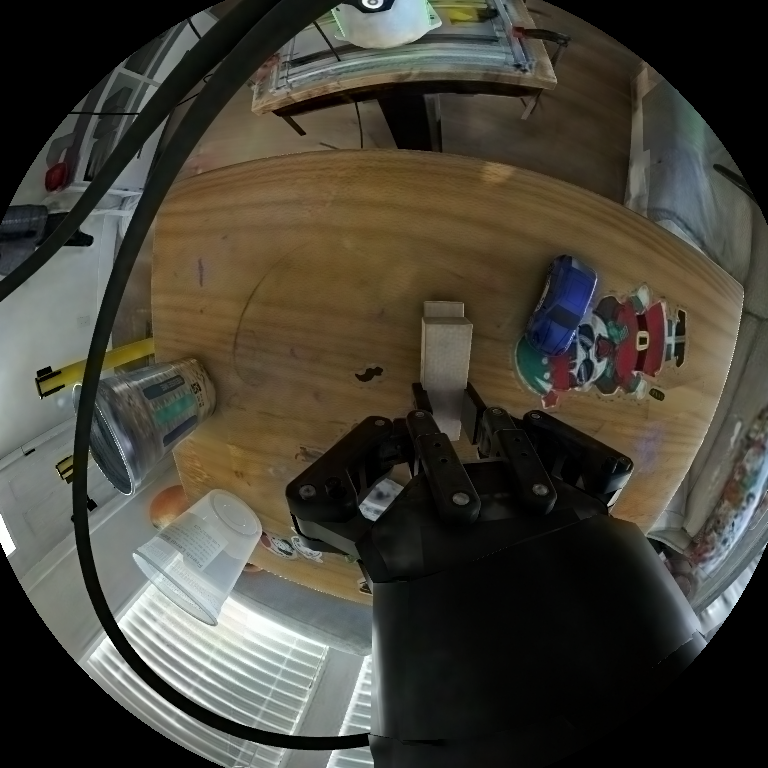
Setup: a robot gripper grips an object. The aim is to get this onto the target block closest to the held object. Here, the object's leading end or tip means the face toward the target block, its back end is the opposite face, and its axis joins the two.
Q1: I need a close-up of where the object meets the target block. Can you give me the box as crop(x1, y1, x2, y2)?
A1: crop(300, 230, 550, 480)
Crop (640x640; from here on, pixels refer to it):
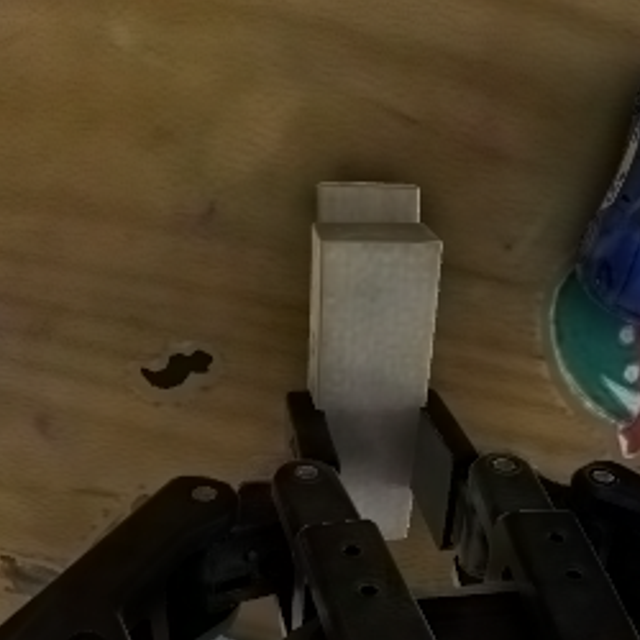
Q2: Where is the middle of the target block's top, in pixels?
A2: x=364, y=338
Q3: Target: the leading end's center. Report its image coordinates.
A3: x=359, y=378
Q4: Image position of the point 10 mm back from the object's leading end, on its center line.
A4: x=367, y=398
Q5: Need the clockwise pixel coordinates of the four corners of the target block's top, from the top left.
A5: x=315, y=182, x=421, y=185, x=404, y=480, x=310, y=475
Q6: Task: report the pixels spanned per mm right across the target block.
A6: 4.0
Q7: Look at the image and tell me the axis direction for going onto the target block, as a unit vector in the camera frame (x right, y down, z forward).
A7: [0.20, -0.32, 0.93]
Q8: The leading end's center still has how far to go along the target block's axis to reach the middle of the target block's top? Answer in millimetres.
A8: Unclear from nearly end-on: about 0 to 16 mm. A side view would help.
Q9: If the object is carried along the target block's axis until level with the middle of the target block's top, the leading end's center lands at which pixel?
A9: x=360, y=362
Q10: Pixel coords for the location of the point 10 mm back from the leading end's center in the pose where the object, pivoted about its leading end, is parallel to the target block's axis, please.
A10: x=359, y=391
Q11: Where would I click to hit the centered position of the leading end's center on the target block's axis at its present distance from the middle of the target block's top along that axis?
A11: x=364, y=352
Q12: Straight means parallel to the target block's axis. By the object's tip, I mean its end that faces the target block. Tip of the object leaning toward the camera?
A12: Yes
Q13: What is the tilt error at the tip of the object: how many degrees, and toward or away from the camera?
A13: 10° toward the camera
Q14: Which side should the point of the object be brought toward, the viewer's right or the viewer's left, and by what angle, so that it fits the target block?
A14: The viewer's right, 11°
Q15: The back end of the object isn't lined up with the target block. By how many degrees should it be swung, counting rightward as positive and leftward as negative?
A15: -11°
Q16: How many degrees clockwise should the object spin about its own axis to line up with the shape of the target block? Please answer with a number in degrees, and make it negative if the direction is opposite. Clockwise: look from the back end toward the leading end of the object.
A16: 0
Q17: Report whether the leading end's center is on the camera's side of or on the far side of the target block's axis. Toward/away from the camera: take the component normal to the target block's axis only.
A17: Far side
